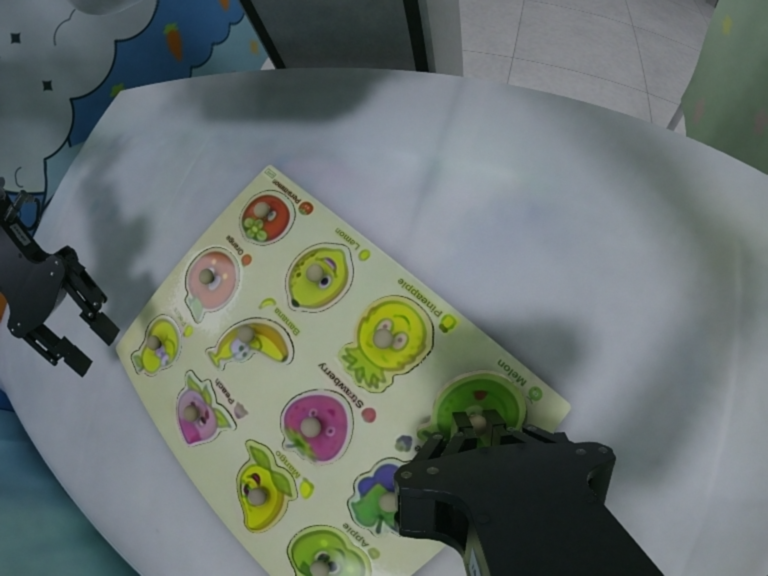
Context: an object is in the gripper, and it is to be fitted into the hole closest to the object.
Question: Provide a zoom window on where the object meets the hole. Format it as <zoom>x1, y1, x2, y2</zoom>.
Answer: <zoom>350, 330, 550, 530</zoom>
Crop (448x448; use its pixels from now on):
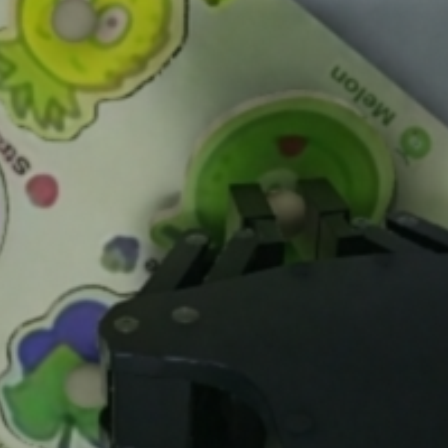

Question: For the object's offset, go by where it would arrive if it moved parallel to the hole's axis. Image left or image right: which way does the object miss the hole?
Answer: Image left

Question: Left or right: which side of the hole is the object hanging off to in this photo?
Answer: left

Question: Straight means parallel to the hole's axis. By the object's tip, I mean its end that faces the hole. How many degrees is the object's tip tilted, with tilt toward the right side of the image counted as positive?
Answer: -9.1°

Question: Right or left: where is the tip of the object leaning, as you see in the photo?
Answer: left

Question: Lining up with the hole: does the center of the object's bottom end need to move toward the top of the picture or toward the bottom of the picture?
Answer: Down

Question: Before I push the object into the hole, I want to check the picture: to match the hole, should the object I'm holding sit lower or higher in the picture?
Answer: lower

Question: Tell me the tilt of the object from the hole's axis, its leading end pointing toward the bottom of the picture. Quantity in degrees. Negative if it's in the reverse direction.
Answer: -31.5
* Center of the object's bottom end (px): (270, 204)
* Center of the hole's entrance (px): (283, 207)
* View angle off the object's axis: 36.6°
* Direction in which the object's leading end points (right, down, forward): [0.01, -0.23, 0.97]

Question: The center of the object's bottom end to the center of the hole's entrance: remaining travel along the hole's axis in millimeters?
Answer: Unclear from nearly end-on: roughly 14 to 37 mm. A side view would settle it.
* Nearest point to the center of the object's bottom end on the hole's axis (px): (287, 210)
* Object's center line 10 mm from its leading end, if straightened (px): (272, 206)
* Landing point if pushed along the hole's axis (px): (268, 201)
